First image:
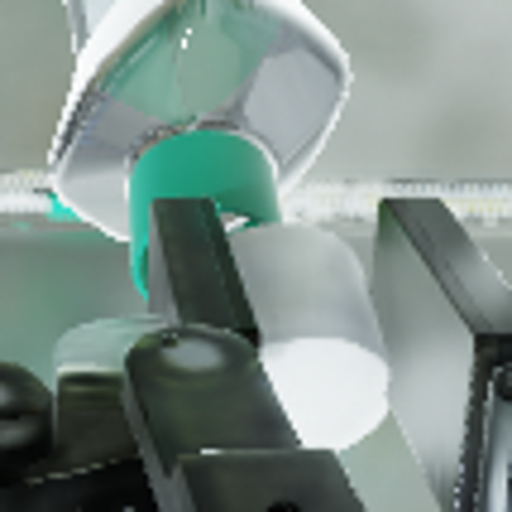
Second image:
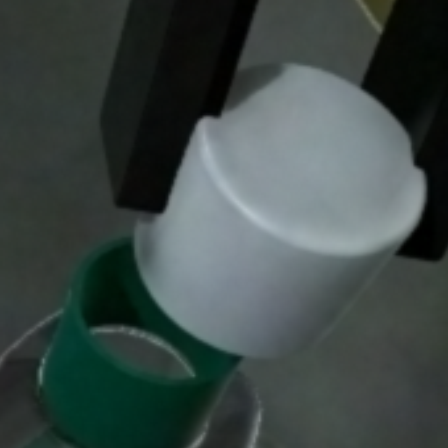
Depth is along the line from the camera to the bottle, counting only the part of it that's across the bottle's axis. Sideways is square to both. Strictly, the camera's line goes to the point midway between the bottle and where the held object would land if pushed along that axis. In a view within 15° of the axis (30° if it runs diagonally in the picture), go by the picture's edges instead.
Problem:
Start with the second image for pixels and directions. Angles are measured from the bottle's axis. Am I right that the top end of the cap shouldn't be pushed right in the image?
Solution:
Yes
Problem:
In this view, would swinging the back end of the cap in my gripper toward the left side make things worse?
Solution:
No
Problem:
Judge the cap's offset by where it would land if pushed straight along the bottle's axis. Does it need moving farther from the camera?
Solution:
No.
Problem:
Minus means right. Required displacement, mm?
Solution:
5.3 mm
